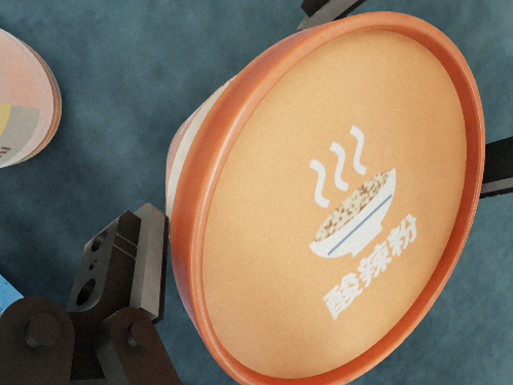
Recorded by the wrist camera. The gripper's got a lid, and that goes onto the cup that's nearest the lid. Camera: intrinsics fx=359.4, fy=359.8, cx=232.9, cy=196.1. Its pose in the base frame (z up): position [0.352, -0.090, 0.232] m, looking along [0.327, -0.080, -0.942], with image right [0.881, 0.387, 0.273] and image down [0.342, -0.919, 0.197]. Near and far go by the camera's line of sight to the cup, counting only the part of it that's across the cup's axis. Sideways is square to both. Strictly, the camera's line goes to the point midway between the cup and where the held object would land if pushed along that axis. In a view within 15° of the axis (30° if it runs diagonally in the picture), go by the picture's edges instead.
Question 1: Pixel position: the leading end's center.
x=333, y=211
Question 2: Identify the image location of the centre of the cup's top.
x=311, y=204
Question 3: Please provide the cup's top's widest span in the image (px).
290 px
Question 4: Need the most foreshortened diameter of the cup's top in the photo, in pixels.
254 px
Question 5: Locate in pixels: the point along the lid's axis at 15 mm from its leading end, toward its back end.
x=368, y=227
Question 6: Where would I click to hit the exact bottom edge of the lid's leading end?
x=263, y=363
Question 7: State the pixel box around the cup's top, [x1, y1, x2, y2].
[166, 51, 429, 335]
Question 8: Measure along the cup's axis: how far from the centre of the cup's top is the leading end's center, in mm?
15.1 mm
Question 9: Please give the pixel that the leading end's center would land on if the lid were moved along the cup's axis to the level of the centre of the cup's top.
x=311, y=202
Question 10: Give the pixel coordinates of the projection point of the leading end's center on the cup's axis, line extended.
x=332, y=213
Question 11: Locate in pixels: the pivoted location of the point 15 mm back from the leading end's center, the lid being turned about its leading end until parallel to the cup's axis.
x=359, y=223
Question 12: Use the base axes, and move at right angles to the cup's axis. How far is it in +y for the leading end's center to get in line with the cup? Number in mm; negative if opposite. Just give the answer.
-0.6
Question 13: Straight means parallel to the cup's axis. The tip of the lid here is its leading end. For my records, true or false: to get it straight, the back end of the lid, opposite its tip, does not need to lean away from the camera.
True
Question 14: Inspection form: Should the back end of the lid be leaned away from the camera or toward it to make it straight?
The back end should be leaned 14° toward the camera.
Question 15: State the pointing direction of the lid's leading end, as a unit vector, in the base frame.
[-0.25, 0.00, -0.97]
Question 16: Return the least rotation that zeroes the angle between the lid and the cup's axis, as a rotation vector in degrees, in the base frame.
[0, -14, 0]
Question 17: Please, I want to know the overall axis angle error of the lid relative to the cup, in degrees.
14°
